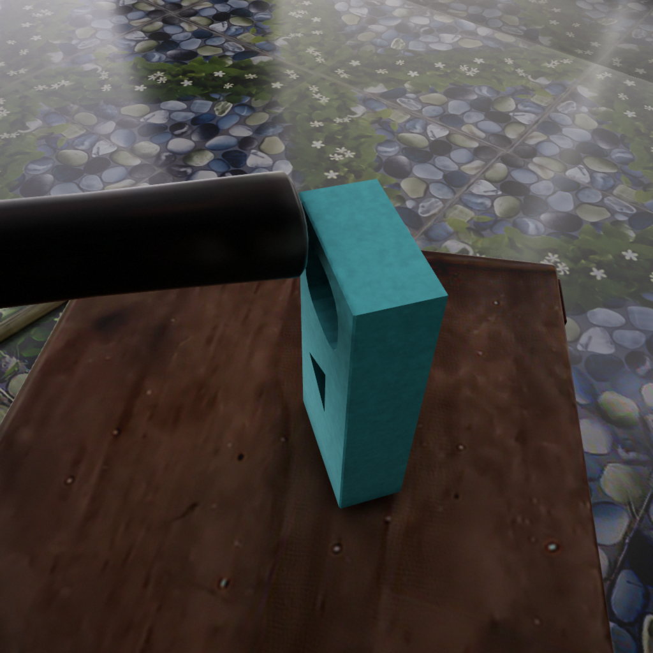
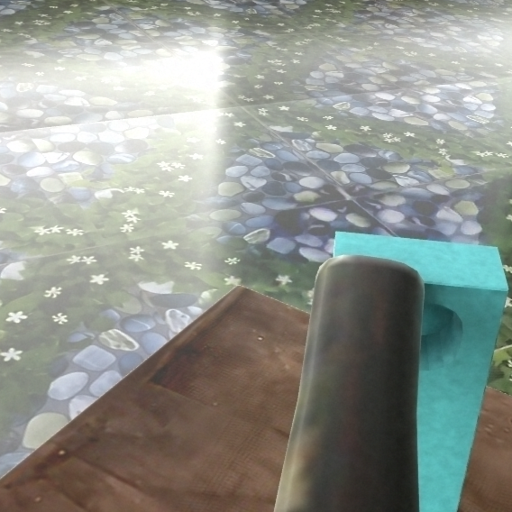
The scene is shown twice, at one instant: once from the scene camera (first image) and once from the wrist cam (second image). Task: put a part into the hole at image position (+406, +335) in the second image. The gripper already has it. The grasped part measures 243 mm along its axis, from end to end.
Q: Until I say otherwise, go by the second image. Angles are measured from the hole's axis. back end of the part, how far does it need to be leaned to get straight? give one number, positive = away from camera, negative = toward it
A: +3°

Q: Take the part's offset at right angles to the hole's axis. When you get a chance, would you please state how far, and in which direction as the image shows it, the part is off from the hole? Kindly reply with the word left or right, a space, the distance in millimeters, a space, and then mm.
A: left 9.7 mm

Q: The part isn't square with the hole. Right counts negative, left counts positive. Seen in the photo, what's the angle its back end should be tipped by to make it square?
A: -3°

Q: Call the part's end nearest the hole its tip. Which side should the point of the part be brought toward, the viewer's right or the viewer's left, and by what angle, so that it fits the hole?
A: The viewer's left, 3°

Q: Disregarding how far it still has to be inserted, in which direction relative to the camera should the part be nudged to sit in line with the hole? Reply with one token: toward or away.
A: away

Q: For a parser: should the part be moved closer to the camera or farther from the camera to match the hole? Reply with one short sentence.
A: It should be moved farther from the camera.
